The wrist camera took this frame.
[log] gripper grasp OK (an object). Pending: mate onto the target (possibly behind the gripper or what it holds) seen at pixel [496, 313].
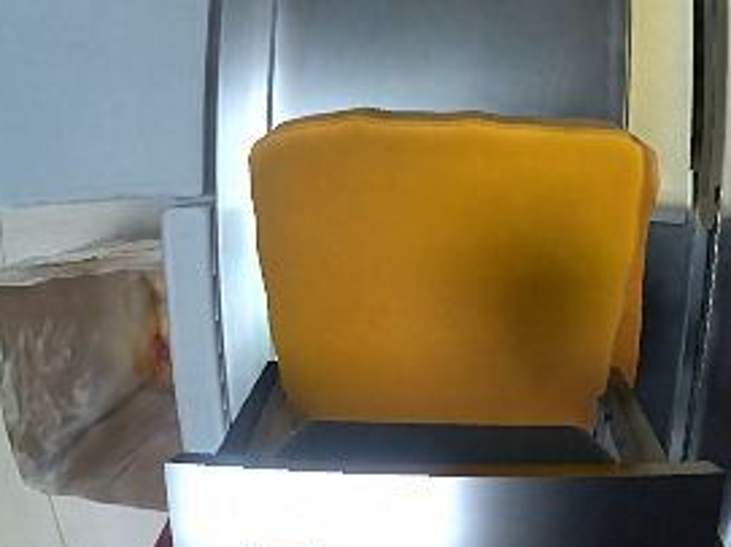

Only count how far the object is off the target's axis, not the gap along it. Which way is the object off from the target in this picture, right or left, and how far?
Left, 12 mm
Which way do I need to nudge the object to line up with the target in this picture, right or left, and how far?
Right, 12 mm
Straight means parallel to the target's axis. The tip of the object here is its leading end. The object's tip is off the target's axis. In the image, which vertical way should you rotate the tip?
Down
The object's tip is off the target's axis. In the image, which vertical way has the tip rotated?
Up
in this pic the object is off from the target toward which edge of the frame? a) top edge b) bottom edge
a
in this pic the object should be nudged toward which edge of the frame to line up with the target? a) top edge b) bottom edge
b
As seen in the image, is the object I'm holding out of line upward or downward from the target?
upward
